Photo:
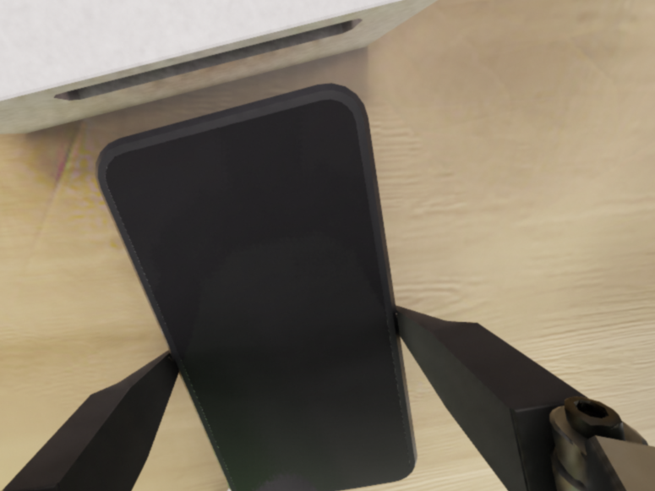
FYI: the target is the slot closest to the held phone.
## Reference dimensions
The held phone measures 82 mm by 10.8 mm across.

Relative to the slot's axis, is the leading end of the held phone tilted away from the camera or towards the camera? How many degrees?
1 degree away
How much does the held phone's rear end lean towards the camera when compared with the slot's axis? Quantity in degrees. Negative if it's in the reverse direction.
1
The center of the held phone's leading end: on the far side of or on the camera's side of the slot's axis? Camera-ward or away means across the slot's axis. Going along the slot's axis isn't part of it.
Far side
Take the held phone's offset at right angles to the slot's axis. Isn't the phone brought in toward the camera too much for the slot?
No
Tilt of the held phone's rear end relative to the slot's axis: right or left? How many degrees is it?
0 degrees
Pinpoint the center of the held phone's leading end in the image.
(218,112)
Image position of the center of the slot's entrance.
(212,61)
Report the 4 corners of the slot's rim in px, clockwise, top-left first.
(46,96), (367,16), (349,31), (74,101)
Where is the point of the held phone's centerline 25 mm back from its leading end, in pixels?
(241,193)
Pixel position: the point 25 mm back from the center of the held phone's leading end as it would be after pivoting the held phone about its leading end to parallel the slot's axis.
(241,193)
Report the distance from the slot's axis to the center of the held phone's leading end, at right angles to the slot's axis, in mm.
3.0
